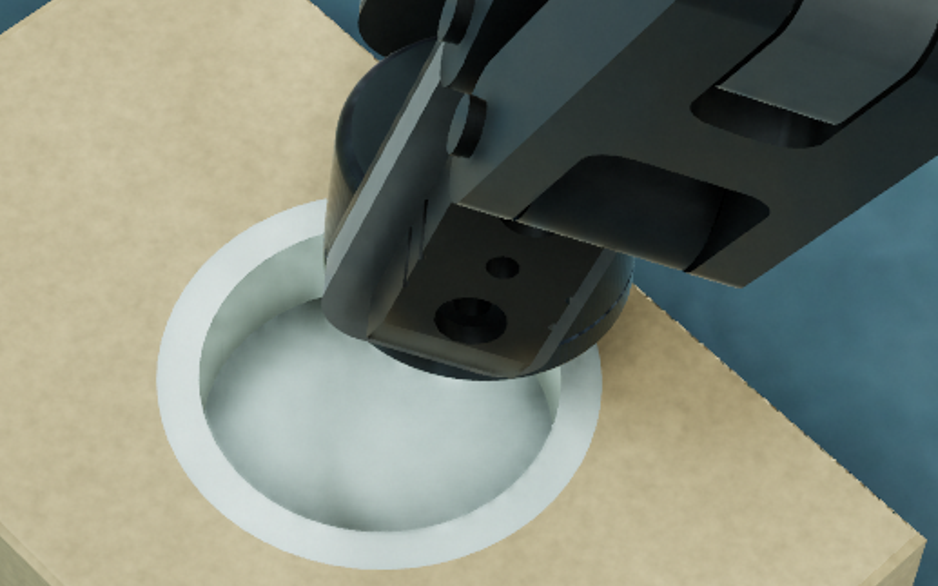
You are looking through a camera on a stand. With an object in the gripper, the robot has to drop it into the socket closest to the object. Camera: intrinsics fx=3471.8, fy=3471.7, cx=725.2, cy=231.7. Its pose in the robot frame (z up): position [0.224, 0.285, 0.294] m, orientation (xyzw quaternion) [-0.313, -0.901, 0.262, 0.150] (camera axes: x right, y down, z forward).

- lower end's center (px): (478, 262)
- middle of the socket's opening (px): (380, 374)
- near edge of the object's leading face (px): (471, 384)
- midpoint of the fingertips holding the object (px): (462, 141)
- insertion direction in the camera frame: [-0.11, 0.57, 0.82]
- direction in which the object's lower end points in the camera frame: [-0.11, 0.65, 0.75]
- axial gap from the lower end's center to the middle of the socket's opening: 2.9 mm
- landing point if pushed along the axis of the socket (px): (477, 278)
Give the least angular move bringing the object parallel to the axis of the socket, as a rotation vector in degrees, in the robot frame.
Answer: [-5, 4, 0]
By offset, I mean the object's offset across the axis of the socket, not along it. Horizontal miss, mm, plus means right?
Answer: 8.8 mm
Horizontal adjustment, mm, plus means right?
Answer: -8.8 mm
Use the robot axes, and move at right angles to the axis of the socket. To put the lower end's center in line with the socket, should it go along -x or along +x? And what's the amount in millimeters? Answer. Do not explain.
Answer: +x, 14.5 mm
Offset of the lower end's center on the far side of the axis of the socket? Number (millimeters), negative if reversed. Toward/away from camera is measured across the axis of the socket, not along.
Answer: 12.0
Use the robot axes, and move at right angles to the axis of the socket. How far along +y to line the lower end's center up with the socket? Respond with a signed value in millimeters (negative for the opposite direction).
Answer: 3.4
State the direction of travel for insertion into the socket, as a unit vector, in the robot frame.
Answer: [0.00, 0.00, -1.00]
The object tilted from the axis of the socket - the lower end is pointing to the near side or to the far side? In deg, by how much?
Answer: near side, 6 degrees
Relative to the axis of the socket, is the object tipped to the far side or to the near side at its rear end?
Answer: far side
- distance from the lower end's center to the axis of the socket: 14.9 mm
